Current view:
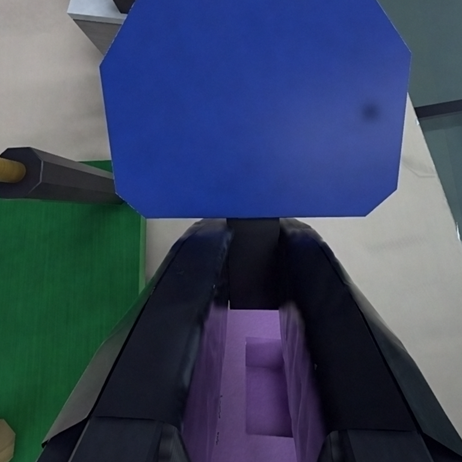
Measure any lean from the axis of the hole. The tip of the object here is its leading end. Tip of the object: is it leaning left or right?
Right.
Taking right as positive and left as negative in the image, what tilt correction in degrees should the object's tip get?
-5°
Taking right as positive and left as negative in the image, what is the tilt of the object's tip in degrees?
5°
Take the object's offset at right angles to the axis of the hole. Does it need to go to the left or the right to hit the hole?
right
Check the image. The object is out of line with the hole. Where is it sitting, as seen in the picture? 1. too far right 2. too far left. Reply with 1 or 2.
2
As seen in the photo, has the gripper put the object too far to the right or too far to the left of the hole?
It has put it too far to the left.
